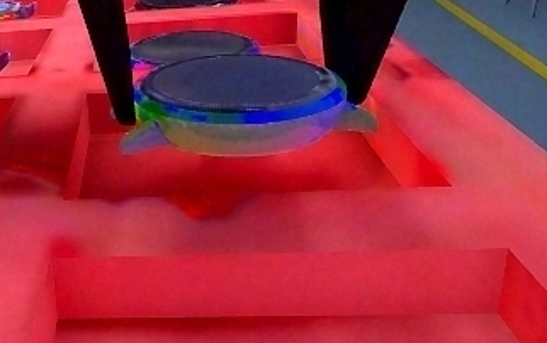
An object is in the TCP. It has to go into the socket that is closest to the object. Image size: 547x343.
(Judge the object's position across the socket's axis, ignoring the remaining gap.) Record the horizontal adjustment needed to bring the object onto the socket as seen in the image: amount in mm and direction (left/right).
0.7 mm left

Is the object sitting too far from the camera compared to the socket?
No

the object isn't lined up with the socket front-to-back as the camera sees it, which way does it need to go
back, away from the camera
